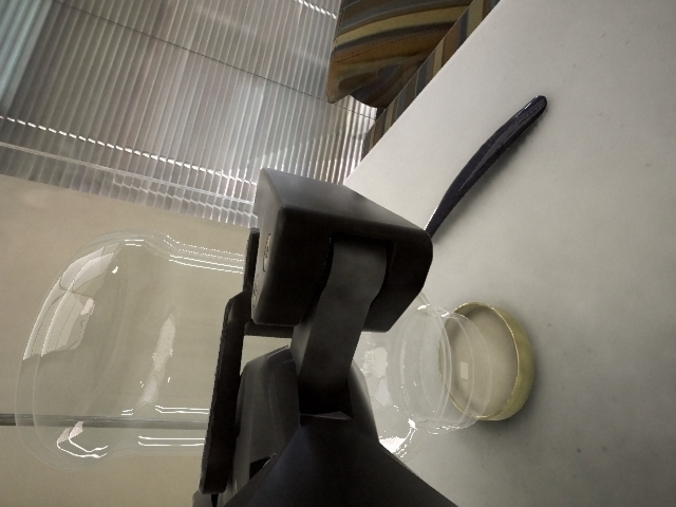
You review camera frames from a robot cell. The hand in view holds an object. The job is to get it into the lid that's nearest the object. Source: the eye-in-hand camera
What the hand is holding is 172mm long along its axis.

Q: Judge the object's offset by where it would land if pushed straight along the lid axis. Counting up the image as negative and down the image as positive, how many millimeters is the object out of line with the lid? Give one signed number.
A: +6.6 mm

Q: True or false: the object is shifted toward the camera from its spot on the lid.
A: True

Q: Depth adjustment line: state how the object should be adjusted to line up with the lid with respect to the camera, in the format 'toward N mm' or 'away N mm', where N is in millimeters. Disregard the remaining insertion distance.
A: away 8.6 mm

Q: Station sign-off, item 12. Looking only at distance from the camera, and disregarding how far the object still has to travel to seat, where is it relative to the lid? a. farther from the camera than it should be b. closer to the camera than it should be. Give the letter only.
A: b
